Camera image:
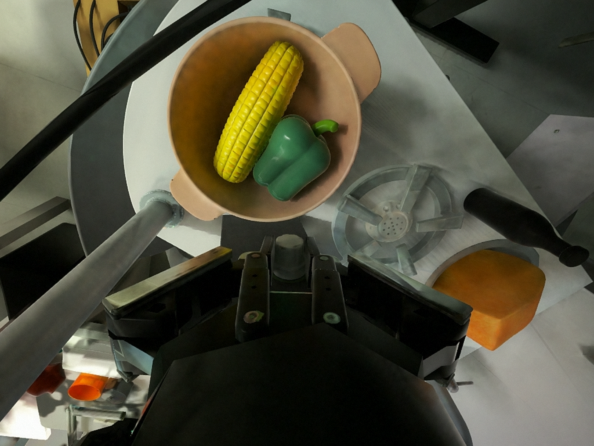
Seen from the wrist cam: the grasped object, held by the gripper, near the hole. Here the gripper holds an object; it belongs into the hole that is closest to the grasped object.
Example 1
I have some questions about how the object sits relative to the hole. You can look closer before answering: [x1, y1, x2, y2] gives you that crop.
[240, 220, 340, 320]
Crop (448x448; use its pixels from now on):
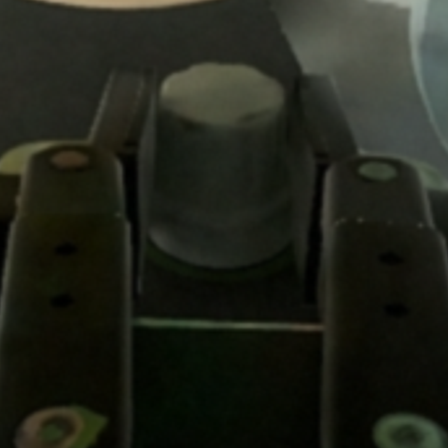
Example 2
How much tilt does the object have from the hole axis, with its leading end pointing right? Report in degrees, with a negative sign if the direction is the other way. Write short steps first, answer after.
Leading end at [220, 219]
20 mm back along its center line: [221, 115]
If it were straight, that would be at [228, 116]
The difference has a component of 7.4 px left
At about 6.53 px/mm, that's 7.4 / 6.53 = 1.1 mm
Its rear end leans asin(1.1 / 20) = 3° that way, so its leading end points right
=> 3
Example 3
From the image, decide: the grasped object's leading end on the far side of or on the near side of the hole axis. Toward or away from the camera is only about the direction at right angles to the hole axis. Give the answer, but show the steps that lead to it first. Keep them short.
Leading end at [220, 219], hole at [219, 213]
Gap along the axis ≈ 2.4 mm
Pushed straight in, it lands at [219, 231]
Its miss has a component of 18.0 px to the near side
Scale that way ≈ 3.89 px/mm
Offset = 18.0 / 3.89 = 4.6 mm
=> Near side
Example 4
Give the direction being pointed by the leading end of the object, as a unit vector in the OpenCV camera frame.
[-0.02, 0.89, 0.46]
